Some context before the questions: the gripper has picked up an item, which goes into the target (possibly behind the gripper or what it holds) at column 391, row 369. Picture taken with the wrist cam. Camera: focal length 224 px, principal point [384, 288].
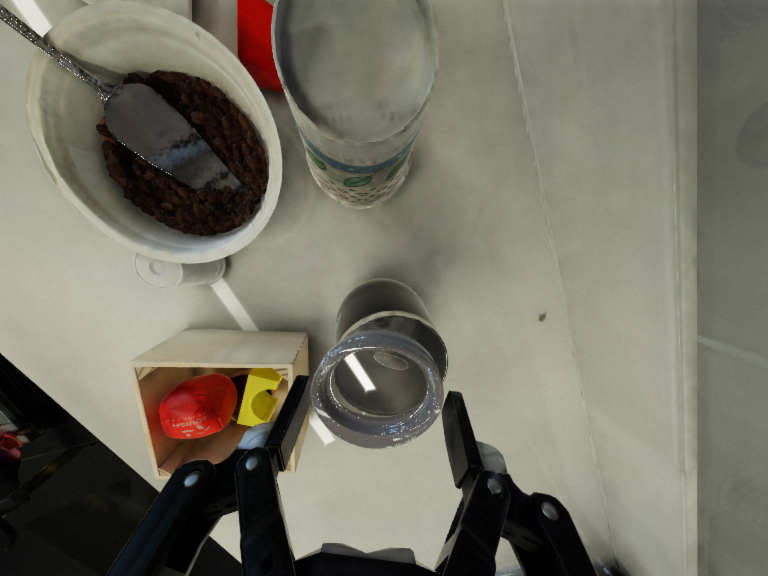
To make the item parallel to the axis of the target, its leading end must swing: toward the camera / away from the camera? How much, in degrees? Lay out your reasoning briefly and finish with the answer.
Leading end at [378, 378]
10 mm back along its center line: [377, 390]
If it were straight, that would be at [379, 389]
The difference has a component of 1.3 px away from the camera
At about 1.39 px/mm, that's 1.3 / 1.39 = 0.9 mm
Its rear end leans asin(0.9 / 10) = 5° that way, so its leading end points toward the camera
=> 5 degrees away
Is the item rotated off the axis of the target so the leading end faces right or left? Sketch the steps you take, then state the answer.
Leading end at [378, 378]
10 mm back along its center line: [377, 390]
If it were straight, that would be at [379, 389]
The difference has a component of 2.3 px left
At about 1.69 px/mm, that's 2.3 / 1.69 = 1.4 mm
Its rear end leans asin(1.4 / 10) = 8° that way, so its leading end points right
=> right
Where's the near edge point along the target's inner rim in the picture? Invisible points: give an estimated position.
[384, 317]
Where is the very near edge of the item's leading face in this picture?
[368, 328]
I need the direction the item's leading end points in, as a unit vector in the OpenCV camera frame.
[0.03, -0.38, 0.92]
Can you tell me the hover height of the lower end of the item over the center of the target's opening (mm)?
8.5
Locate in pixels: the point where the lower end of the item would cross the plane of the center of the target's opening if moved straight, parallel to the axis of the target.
[377, 369]
